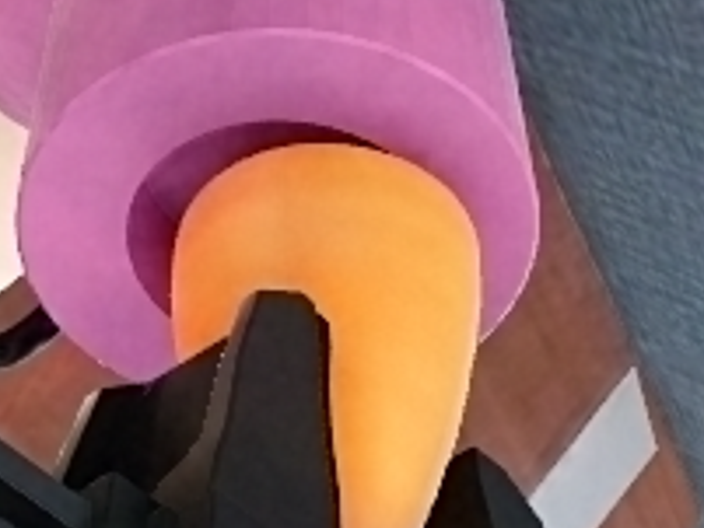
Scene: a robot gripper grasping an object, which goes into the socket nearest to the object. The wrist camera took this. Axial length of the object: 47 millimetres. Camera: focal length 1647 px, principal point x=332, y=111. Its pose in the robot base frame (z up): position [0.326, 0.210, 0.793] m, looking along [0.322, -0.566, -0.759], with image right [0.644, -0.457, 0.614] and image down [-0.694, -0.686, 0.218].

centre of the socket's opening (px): x=278, y=242
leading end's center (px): x=324, y=262
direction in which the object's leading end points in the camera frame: [0.00, -0.58, 0.81]
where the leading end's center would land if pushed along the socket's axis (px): x=323, y=241
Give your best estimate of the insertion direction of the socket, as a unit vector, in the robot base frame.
[0.67, 0.00, -0.74]
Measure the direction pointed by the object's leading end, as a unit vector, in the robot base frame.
[0.66, -0.06, -0.75]
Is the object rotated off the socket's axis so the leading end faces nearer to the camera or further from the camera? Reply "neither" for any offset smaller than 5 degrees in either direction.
neither
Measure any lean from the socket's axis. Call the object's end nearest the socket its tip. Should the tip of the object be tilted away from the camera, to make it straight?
No
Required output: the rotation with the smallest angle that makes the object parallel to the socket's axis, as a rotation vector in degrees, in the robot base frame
[2, 0, 2]
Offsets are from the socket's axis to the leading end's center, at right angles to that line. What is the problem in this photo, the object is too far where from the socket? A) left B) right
B
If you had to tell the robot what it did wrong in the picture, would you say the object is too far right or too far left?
I'd say it's too far right.
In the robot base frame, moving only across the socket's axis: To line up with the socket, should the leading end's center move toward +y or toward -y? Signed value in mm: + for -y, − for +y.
-2.4
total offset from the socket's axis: 5.4 mm
